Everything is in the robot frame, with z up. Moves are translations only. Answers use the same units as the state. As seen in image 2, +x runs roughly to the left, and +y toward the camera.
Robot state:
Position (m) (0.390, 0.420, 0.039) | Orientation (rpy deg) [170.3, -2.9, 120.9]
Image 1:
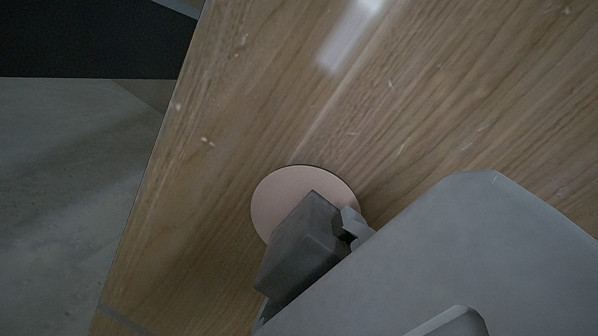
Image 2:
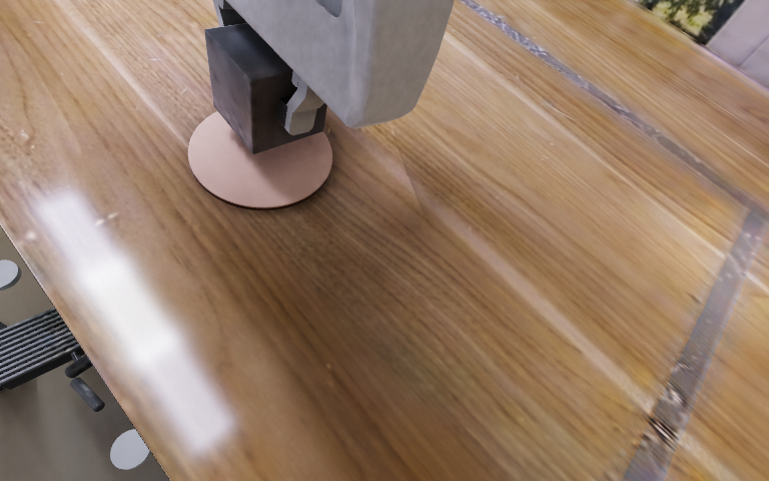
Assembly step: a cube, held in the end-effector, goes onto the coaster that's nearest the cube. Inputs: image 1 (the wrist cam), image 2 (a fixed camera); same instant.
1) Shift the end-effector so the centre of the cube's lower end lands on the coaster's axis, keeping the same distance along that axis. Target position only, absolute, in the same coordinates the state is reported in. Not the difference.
(0.395, 0.434, 0.039)
